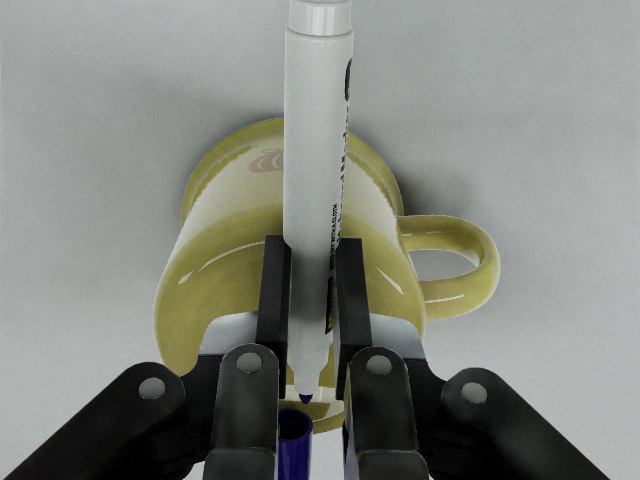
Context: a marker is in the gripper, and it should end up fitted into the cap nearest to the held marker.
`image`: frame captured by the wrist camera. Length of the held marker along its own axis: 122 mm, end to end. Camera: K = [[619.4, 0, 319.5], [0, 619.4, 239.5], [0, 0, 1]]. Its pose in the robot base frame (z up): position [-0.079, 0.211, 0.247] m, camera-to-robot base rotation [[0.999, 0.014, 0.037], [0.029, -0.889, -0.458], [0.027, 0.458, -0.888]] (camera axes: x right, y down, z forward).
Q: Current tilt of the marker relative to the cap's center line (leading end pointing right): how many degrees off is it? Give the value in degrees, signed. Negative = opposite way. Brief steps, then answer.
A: Leading end at [305, 403]
50 mm back along its center line: [310, 275]
If it were straight, that would be at [308, 263]
The difference has a component of 1.4 px right
At about 3.65 px/mm, that's 1.4 / 3.65 = 0.4 mm
Its back end leans asin(0.4 / 50) = 0° that way
Final answer: 0
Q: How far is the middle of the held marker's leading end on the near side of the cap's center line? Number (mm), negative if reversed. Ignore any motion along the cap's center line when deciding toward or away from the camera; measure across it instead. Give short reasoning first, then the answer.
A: Leading end at [305, 403], cap at [288, 424]
Gap along the axis ≈ 11.6 mm
Pushed straight in, it lands at [304, 430]
Its miss has a component of 6.1 px to the near side
Scale that way ≈ 2.23 px/mm
Offset = 6.1 / 2.23 = 2.7 mm
Final answer: 2.7
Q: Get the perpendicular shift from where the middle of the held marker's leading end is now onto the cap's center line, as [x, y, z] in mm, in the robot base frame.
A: [-5.2, 0.0, -2.8]
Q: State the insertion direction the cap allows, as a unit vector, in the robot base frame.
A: [0.00, -1.00, 0.01]
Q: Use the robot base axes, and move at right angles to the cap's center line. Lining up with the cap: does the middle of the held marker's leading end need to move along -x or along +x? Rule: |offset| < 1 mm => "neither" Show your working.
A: Move right ≈ -5.2 mm, along [1.00, 0.00, 0.00]
Move to the far side ≈ 2.7 mm, along [0.00, -0.01, -1.00]
x: -5.2 × 1.0 + 2.7 × 0.0 = -5.2 mm
Final answer: -x
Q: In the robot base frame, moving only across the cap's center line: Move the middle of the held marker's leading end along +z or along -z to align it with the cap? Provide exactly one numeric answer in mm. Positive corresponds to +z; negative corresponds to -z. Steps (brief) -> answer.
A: Move right ≈ -5.2 mm, along [1.00, 0.00, 0.00]
Move to the far side ≈ 2.7 mm, along [0.00, -0.01, -1.00]
z: -5.2 × 0.0 + 2.7 × -1.0 = -2.7 mm
Final answer: -2.7
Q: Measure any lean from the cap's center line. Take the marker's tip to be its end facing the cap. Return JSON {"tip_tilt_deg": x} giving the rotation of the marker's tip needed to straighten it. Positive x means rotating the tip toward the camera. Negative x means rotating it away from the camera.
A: {"tip_tilt_deg": 7}
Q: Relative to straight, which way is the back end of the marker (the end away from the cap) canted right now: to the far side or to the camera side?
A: Camera side
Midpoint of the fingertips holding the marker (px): [311, 264]
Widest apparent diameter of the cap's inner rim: 40 px
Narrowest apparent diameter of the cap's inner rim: 29 px
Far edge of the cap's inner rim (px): [289, 410]
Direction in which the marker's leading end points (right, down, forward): [-0.04, 0.83, 0.55]
